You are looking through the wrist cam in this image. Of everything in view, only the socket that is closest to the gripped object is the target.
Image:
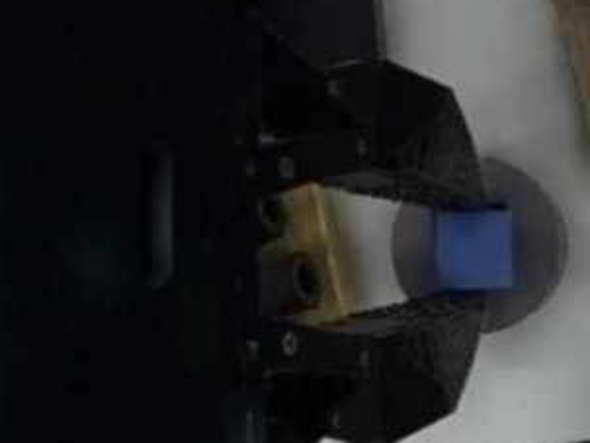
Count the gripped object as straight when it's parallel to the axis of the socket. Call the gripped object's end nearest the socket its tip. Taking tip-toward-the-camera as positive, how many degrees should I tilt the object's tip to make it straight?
12 degrees
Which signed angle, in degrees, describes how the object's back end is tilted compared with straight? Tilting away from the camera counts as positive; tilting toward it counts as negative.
-12°
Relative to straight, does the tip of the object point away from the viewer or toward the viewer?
away
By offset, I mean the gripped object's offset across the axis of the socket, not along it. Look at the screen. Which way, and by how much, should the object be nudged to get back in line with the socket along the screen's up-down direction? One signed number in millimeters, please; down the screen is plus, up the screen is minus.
-1.5 mm
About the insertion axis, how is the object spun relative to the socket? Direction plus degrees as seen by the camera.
CW 5°
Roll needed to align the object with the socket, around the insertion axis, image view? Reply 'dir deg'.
ccw 5
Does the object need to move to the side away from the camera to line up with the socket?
Yes
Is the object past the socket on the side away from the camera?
No
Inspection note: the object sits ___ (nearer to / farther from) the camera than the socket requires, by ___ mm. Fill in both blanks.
Nearer to, 3.6 mm
